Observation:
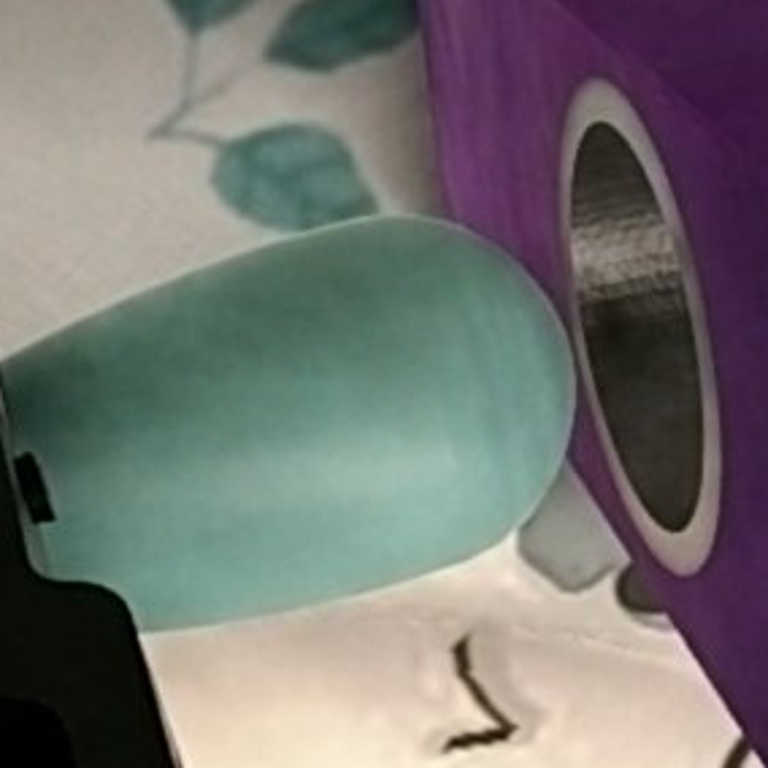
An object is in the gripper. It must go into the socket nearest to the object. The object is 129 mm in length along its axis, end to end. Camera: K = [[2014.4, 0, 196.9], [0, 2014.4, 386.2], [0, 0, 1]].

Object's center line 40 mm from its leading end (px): (144, 470)
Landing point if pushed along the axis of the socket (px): (638, 329)
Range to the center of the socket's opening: 19.0 cm

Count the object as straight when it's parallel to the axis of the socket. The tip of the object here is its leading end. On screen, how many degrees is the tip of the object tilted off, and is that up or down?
5.2°, up

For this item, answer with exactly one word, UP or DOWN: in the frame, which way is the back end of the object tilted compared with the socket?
DOWN

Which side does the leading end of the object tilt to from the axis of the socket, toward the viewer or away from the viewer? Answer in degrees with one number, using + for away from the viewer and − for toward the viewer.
-0.4

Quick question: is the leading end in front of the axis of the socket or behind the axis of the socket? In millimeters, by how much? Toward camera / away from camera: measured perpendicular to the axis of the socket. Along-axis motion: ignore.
In front, 2.1 mm

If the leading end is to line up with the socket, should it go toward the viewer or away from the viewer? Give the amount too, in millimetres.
Away, 2.1 mm
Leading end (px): (565, 344)
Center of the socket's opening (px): (632, 329)
